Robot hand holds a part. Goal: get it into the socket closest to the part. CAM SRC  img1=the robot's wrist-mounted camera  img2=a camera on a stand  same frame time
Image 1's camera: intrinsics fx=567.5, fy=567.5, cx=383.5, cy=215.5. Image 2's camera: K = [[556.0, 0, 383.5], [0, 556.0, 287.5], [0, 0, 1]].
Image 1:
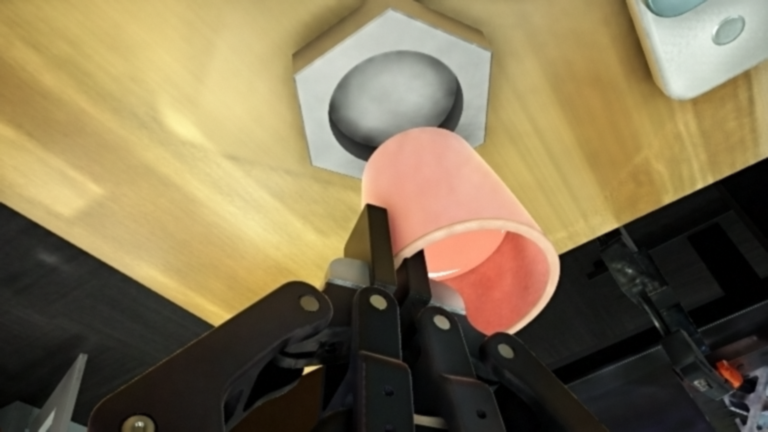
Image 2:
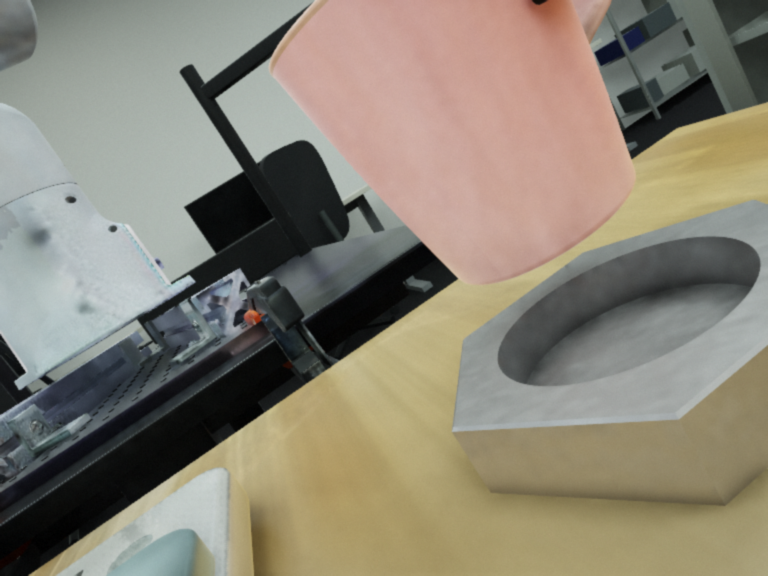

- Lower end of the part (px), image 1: [418, 175]
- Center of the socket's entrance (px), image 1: [396, 112]
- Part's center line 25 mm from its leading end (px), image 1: [433, 214]
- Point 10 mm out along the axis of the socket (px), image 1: [400, 127]
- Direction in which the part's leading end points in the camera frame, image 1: [-0.18, -0.64, 0.74]
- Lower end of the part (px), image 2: [543, 228]
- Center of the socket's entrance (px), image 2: [613, 305]
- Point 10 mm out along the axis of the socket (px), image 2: [592, 266]
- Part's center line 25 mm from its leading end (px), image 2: [488, 142]
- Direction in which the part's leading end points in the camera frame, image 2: [0.58, 0.78, 0.23]
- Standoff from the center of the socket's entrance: 17.3 mm
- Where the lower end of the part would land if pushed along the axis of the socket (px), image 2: [575, 287]
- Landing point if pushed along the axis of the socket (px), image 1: [411, 148]

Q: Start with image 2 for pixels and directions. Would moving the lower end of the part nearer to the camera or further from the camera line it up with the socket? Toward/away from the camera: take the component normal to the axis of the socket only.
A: Nearer

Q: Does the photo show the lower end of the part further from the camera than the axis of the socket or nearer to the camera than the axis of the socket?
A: Further

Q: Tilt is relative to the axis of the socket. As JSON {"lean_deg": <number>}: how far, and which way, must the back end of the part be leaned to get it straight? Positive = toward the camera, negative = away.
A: {"lean_deg": -4}

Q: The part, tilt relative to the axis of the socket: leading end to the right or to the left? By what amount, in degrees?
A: Right, 3 deg

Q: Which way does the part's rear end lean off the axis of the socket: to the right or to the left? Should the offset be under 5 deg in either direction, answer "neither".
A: neither

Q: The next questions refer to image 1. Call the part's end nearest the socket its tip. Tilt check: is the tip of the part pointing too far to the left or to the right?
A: left

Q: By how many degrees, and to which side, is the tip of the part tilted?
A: 4° to the left

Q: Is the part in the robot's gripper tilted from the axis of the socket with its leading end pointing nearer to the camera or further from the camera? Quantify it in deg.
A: Further, 4 deg
